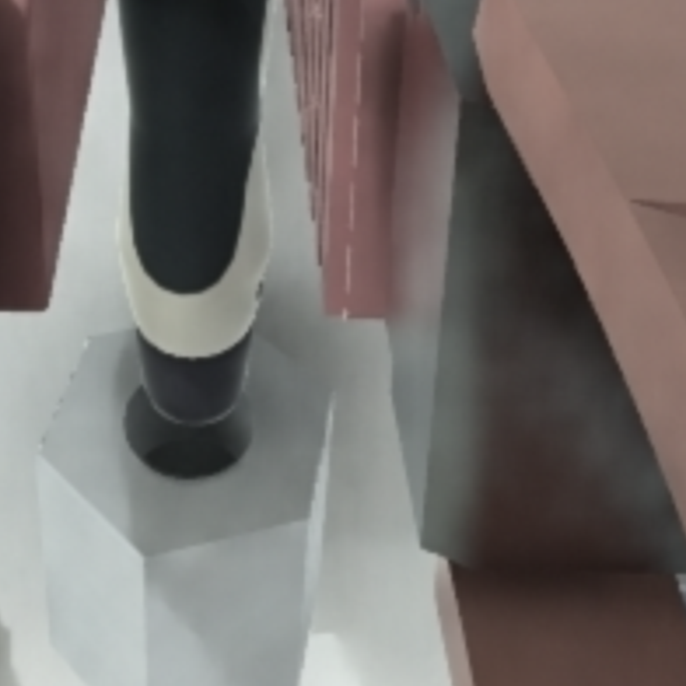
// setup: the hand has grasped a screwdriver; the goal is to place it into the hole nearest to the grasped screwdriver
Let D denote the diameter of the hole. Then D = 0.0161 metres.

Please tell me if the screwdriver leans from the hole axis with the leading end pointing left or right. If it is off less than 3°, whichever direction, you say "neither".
neither
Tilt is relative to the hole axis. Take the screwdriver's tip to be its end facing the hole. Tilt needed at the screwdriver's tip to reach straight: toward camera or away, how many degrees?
Toward, 3°
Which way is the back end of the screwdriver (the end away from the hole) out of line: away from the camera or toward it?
Toward it
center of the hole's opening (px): (189, 420)
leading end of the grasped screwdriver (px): (193, 395)
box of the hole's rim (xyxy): [124, 367, 254, 479]
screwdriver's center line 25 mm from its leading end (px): (194, 240)
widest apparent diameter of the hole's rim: 131 px
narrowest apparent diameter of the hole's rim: 112 px
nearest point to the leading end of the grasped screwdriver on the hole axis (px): (189, 391)
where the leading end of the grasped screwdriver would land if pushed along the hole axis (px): (193, 423)
